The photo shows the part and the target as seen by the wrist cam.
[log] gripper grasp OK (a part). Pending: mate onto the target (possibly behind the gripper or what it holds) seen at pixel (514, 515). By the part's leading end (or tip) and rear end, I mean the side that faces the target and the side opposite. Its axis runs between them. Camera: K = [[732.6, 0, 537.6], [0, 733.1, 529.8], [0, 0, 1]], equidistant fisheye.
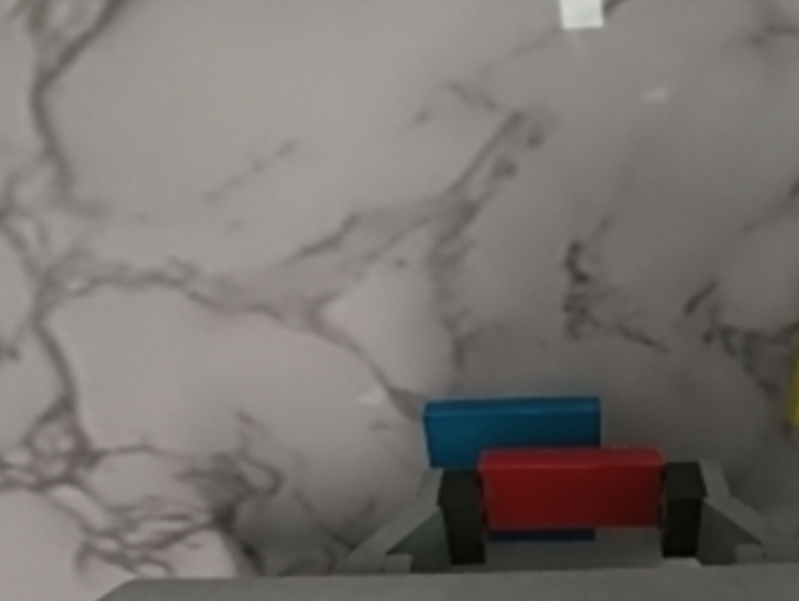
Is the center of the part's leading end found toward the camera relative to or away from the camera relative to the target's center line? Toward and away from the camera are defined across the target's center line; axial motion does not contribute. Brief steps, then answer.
Leading end at (571, 479), target at (514, 515)
Gap along the axis ≈ 4.3 mm
Pushed straight on, it lands at (570, 469)
Its miss has a component of 47.3 px toward the camera
Scale that way ≈ 3.0 px/mm
Offset = 47.3 / 3.0 = 15.8 mm
Answer: Toward
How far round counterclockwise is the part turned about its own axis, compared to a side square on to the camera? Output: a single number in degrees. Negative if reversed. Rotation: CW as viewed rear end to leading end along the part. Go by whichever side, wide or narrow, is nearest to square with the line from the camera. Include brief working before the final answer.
Across its leading end, its midline runs from (484, 481) to (658, 478)
Square to the camera, that would run from (484, 482) to (658, 477)
So it's rolled about 1° clockwise
Answer: -1
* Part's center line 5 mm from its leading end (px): (571, 492)
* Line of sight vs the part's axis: 38 degrees
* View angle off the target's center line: 41 degrees
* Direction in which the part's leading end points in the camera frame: [0.02, -0.66, 0.75]
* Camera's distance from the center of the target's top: 19.4 cm
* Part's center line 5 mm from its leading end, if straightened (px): (571, 492)
